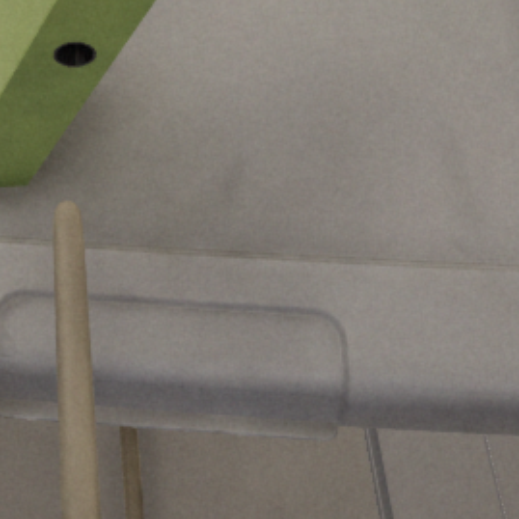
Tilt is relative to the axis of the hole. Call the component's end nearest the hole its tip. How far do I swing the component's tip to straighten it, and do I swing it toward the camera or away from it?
11°, toward the camera
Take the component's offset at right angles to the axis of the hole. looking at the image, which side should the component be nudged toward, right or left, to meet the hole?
right
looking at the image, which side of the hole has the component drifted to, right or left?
left
